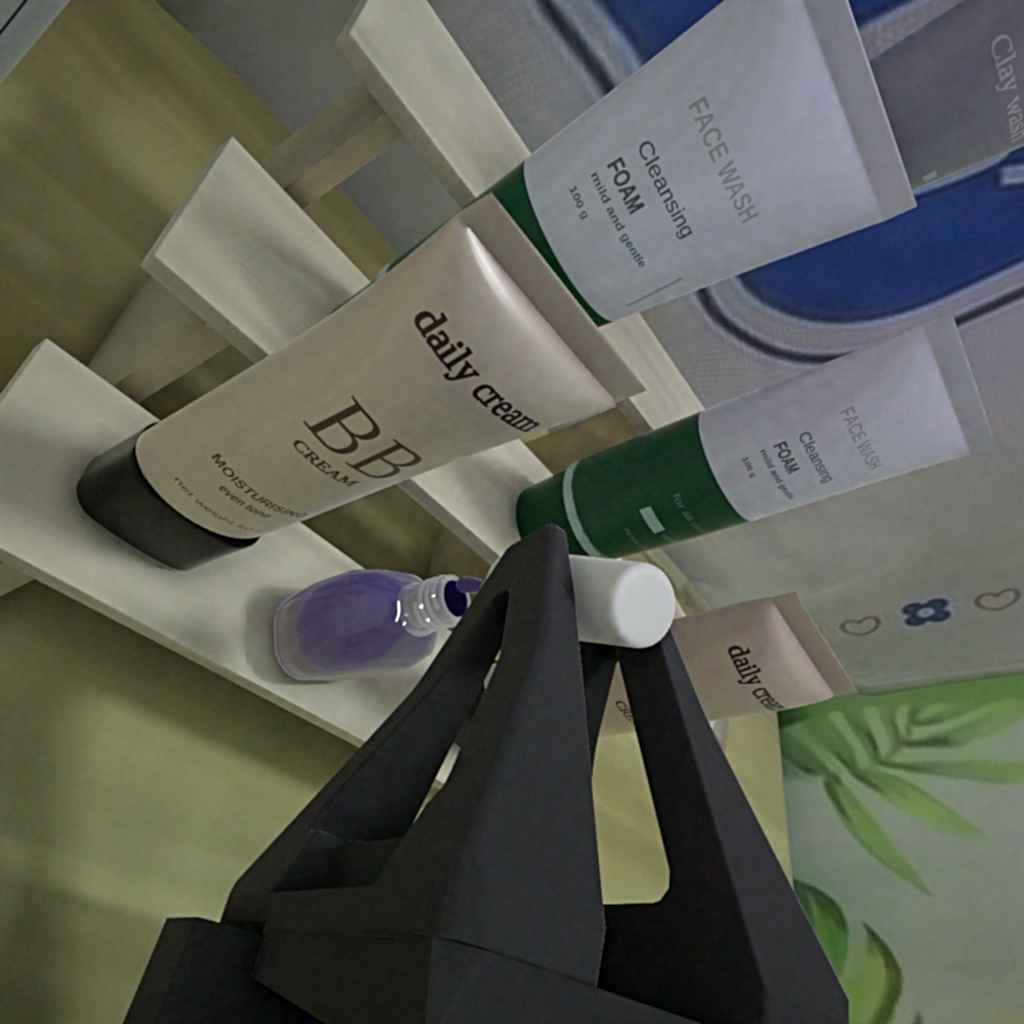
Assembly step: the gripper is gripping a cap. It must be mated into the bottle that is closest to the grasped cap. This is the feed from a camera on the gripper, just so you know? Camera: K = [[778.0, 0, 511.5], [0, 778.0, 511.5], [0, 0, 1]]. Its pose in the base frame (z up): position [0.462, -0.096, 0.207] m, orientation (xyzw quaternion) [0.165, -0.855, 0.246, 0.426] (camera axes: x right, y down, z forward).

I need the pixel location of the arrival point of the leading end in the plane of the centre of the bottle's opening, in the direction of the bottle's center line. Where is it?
(452,586)
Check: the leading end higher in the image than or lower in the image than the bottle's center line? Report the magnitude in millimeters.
2.9 mm higher
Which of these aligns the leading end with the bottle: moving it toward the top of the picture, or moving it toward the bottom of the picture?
down
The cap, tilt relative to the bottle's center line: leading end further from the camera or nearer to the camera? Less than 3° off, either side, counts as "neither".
further
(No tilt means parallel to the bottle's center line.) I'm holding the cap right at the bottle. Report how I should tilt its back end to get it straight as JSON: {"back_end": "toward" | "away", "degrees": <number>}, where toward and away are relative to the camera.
{"back_end": "away", "degrees": 29.3}
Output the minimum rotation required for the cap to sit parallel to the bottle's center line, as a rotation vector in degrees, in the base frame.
[26, -17, 0]
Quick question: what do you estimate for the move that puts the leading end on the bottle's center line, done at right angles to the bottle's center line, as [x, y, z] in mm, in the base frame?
[-1.7, 2.4, 0.0]
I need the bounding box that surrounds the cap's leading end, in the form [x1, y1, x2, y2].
[453, 575, 468, 592]
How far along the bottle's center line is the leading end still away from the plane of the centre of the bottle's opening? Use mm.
2.7 mm
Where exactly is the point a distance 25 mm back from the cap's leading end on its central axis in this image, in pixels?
(513,590)
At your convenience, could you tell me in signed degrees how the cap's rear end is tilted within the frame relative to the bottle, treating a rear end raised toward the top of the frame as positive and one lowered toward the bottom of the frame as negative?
-10.4°
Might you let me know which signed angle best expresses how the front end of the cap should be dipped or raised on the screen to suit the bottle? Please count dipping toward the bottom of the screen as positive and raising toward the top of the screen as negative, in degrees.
+10.4°
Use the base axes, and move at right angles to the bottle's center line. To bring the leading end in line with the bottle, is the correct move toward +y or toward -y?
+y
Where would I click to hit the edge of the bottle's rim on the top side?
(450,580)
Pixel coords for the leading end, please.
(461,584)
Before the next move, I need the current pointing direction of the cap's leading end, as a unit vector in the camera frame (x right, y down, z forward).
[-0.50, 0.03, 0.87]
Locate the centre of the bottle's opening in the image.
(456,598)
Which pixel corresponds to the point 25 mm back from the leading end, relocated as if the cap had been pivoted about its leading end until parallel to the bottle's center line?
(547,558)
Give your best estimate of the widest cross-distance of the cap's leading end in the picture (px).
17
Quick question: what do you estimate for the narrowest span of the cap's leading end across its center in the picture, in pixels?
15
